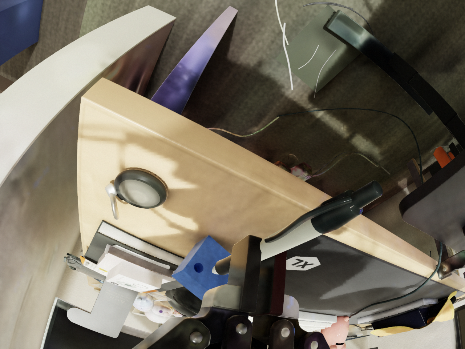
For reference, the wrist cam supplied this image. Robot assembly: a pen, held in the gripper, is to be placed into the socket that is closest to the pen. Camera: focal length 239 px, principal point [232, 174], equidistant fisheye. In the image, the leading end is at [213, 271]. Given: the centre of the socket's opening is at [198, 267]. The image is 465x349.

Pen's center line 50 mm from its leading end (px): [242, 258]
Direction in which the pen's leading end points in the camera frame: [-0.41, 0.49, 0.77]
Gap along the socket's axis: 0.0184 m
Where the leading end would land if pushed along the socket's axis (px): [203, 275]
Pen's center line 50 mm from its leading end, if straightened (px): [253, 253]

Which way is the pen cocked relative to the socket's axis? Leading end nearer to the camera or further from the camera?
Further

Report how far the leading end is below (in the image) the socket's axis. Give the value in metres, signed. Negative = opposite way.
0.0076

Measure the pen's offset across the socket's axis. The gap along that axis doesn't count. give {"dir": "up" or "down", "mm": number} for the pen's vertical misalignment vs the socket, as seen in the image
{"dir": "down", "mm": 7.6}

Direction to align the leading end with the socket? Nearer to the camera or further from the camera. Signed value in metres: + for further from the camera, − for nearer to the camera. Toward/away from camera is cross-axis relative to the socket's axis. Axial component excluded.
-0.0008
